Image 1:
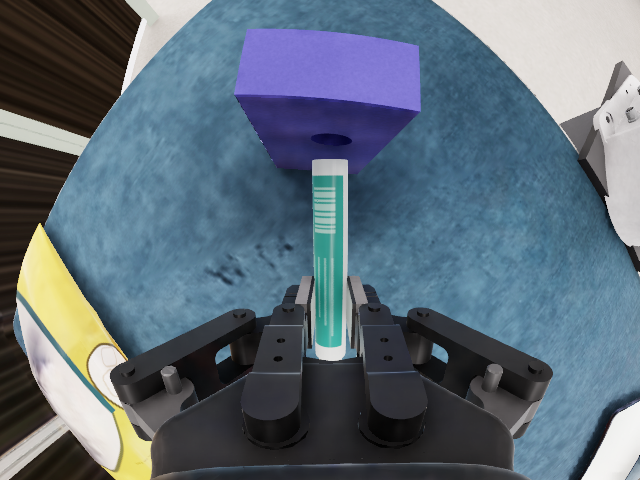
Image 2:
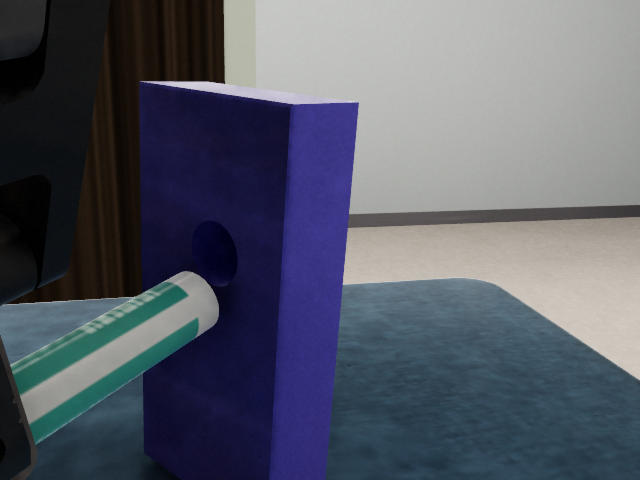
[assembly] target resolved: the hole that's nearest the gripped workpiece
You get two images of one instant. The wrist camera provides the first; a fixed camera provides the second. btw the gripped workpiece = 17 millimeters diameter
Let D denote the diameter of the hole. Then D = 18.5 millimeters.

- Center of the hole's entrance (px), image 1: (331,139)
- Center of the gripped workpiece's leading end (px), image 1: (330,159)
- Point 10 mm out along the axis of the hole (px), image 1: (329,161)
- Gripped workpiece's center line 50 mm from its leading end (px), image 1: (330,261)
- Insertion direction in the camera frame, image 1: [0.08, -1.00, -0.05]
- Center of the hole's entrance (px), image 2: (213,253)
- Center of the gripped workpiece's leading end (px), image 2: (196,299)
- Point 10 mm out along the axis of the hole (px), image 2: (185,261)
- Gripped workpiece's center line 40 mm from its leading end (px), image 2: (69,375)
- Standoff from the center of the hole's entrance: 6.7 mm
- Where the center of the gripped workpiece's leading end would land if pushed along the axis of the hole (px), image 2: (214,293)
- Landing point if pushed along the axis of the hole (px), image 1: (331,146)
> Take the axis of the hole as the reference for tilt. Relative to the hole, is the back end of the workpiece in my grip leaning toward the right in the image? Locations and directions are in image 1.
Yes
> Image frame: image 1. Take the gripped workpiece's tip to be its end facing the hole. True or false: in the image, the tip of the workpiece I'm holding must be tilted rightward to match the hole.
True
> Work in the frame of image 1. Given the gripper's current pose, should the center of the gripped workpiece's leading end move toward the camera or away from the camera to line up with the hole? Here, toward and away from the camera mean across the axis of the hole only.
Toward
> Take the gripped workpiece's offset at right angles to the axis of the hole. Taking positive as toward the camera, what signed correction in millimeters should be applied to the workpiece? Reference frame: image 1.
+11.5 mm
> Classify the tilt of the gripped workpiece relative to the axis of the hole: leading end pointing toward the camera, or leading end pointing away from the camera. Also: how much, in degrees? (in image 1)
Toward, 8.9 degrees
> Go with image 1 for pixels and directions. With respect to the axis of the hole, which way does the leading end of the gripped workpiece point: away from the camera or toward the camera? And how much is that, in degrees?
Toward, 8.9 degrees
